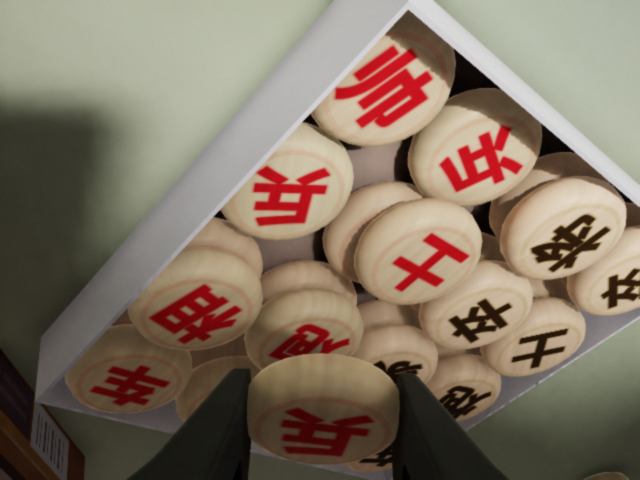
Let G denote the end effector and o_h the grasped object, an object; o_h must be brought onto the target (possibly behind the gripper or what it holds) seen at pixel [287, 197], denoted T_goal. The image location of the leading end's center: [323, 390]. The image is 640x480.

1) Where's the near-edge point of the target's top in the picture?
[275, 145]
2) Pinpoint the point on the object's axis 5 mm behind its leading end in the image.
[322, 417]
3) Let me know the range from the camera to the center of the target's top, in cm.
12.9 cm
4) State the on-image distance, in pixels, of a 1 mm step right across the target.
5.3
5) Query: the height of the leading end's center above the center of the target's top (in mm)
33.7
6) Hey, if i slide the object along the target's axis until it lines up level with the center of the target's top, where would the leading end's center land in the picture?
[289, 249]
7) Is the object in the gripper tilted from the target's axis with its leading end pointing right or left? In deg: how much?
12° right
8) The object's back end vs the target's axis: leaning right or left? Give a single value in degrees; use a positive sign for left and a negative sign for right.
12
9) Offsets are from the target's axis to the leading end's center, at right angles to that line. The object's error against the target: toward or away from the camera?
Away
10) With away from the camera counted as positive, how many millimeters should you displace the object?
-14.1 mm
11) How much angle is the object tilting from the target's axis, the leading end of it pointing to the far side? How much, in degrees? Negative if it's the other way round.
2
